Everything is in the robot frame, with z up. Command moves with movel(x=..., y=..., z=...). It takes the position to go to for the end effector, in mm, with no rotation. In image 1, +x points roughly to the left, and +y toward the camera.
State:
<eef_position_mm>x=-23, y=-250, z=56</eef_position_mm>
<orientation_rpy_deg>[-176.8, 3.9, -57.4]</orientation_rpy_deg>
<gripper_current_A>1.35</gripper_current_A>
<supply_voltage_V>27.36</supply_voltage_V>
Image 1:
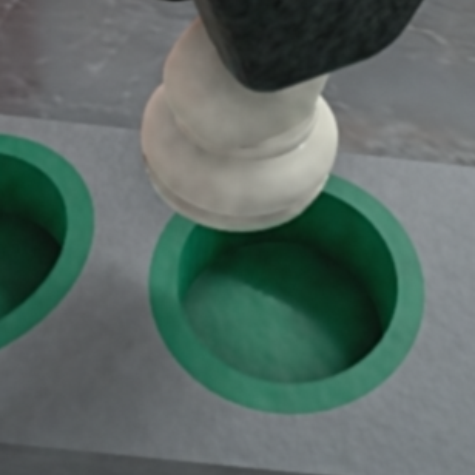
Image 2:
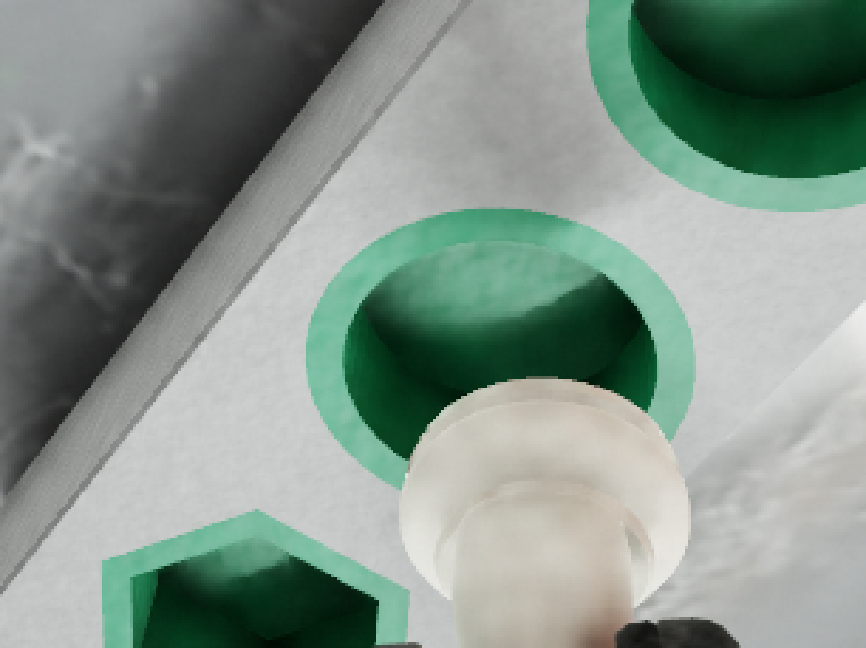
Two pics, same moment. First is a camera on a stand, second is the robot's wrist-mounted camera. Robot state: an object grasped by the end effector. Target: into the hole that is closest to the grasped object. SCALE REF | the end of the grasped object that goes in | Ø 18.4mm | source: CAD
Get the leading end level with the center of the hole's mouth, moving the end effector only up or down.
movel(x=-23, y=-250, z=39)
